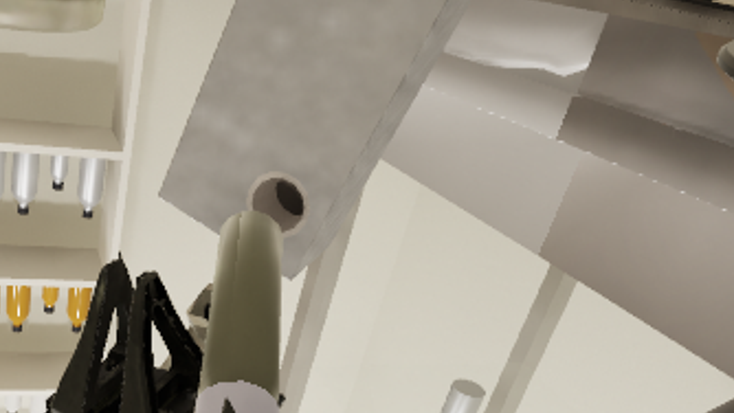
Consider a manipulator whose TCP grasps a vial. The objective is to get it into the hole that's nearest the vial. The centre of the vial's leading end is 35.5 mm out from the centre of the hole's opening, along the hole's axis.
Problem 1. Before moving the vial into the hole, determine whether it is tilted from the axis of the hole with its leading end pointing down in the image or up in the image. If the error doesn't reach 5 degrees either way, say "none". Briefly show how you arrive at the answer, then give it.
Leading end at [250, 235]
50 mm back along its center line: [238, 387]
If it were straight, that would be at [138, 313]
The difference has a component of 63.0 px down in the image
At about 4.93 px/mm, that's 63.0 / 4.93 = 12.8 mm
Its rear end leans asin(12.8 / 50) = 15° that way, so its leading end points up in the image
=> up
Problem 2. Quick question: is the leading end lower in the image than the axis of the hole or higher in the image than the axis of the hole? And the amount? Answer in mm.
higher, 2.8 mm
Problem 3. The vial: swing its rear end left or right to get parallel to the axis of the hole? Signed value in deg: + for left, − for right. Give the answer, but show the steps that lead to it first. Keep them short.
Leading end at [250, 235]
50 mm back along its center line: [238, 387]
If it were straight, that would be at [138, 313]
The difference has a component of 90.2 px right
At about 5.04 px/mm, that's 90.2 / 5.04 = 17.9 mm
Its rear end leans asin(17.9 / 50) = 21° that way, so its leading end points left
=> 21
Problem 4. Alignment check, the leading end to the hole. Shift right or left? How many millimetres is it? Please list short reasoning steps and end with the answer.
Leading end at [250, 235], hole at [277, 205]
Gap along the axis ≈ 35.5 mm
Pushed straight in, it lands at [304, 198]
Its miss has a component of 26.0 px right
Scale that way ≈ 3.49 px/mm
Offset = 26.0 / 3.49 = 7.4 mm
=> left, 7.4 mm
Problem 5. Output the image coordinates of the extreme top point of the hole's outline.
[279, 177]
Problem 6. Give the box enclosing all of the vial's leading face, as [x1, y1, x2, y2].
[219, 209, 282, 261]
